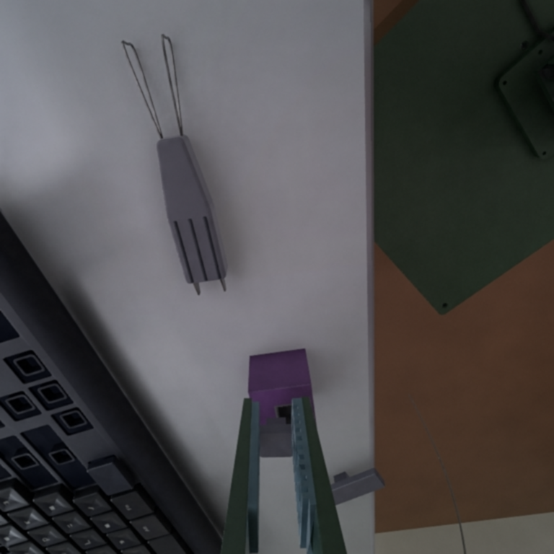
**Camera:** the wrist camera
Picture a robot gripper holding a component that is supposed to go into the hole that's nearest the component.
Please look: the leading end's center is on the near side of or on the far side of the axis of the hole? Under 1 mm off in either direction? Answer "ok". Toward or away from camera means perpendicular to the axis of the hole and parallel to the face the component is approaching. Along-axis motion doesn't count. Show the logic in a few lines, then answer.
Leading end at (275, 424), hole at (292, 415)
Gap along the axis ≈ 7.3 mm
Pushed straight in, it lands at (275, 412)
Its miss has a component of 4.5 px to the near side
Scale that way ≈ 1.47 px/mm
Offset = 4.5 / 1.47 = 3.1 mm
=> near side
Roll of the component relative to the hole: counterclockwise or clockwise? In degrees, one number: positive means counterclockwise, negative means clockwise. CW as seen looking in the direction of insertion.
-9
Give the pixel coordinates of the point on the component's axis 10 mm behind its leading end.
(276, 443)
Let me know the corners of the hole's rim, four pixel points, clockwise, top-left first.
(276, 407), (304, 403), (307, 423), (280, 426)
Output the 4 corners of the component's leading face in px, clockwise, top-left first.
(266, 417), (285, 417), (285, 431), (266, 431)
